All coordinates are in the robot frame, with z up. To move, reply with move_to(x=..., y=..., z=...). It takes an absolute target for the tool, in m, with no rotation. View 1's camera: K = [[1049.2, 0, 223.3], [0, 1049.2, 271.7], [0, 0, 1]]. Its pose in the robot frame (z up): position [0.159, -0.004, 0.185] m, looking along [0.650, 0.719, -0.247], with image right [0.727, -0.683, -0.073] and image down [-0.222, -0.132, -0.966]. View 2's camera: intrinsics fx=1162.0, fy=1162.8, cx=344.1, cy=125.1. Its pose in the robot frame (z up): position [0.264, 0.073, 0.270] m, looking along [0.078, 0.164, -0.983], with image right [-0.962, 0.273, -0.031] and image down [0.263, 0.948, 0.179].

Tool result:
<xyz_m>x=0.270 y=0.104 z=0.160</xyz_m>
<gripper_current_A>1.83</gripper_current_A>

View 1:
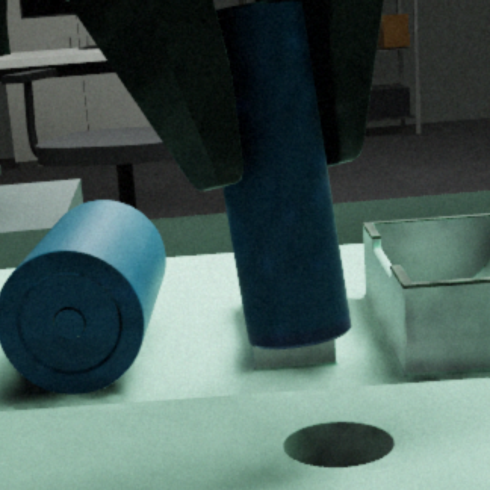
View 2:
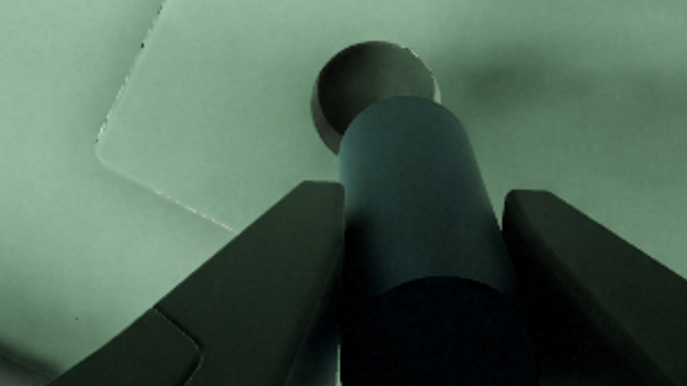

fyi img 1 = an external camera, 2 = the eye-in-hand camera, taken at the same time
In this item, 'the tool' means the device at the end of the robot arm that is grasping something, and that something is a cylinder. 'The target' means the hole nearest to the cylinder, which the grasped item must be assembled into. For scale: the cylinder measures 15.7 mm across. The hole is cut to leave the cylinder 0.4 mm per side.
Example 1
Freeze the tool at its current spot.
move_to(x=0.270, y=0.104, z=0.160)
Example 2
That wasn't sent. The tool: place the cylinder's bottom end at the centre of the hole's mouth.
move_to(x=0.272, y=0.100, z=0.143)
